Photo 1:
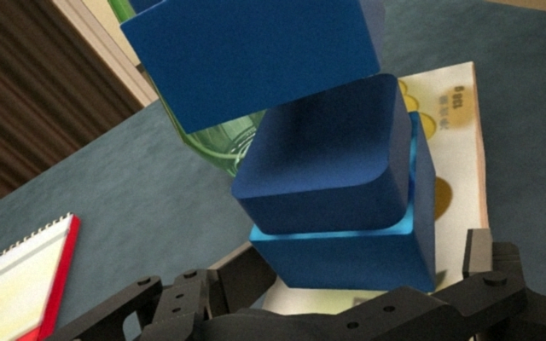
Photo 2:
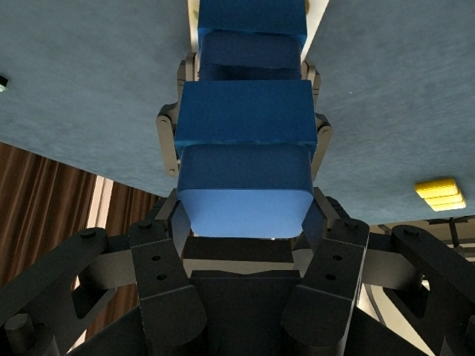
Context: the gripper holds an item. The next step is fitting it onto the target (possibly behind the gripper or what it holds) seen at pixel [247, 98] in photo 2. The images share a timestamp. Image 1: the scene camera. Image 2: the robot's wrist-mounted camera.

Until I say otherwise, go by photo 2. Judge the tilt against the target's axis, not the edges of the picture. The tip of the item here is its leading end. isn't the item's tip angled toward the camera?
no
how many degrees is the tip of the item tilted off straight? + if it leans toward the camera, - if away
-9°
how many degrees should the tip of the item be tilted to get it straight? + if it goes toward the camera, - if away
+9°
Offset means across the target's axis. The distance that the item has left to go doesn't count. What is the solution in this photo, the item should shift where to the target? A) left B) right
A
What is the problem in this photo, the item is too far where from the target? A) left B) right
B
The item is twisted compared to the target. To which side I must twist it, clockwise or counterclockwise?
Clockwise
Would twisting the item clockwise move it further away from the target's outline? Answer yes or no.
No
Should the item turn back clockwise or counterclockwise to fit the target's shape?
clockwise
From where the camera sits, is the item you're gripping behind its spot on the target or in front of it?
In front
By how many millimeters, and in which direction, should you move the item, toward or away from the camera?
9.1 mm away from the camera
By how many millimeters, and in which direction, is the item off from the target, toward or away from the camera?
9.1 mm toward the camera
